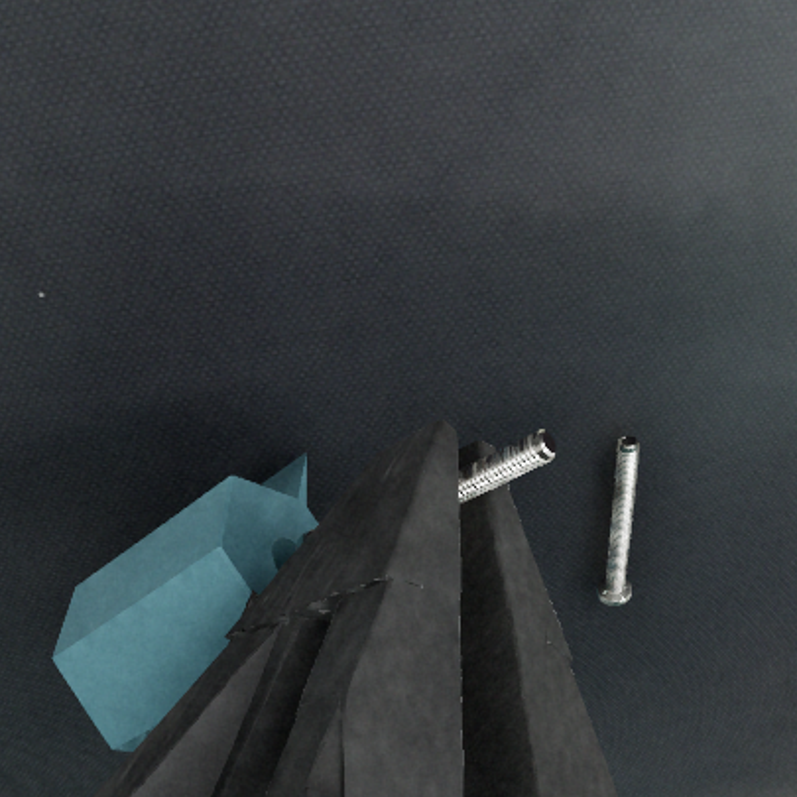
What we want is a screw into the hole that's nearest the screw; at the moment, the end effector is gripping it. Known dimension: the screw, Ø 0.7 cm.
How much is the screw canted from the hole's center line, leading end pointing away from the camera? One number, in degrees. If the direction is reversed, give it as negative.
+15.8
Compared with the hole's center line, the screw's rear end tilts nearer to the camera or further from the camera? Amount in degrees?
nearer, 15.8°
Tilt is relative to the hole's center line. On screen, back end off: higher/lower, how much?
Lower, 6.4°
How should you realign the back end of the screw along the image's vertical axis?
Tilt it up
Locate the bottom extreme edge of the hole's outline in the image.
[315, 597]
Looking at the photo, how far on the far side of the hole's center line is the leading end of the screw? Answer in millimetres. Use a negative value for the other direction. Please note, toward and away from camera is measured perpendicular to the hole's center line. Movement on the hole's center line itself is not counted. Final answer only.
-0.2
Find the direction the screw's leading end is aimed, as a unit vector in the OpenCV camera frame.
[-0.66, 0.47, 0.59]
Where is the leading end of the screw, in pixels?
[308, 558]
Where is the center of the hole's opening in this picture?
[296, 568]
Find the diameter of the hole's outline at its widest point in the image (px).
70 px
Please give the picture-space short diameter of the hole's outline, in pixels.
33 px
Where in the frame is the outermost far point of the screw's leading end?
[323, 549]
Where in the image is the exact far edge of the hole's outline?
[310, 559]
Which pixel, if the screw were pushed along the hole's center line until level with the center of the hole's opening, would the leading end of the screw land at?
[295, 567]
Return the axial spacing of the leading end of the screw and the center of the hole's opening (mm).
2.7 mm
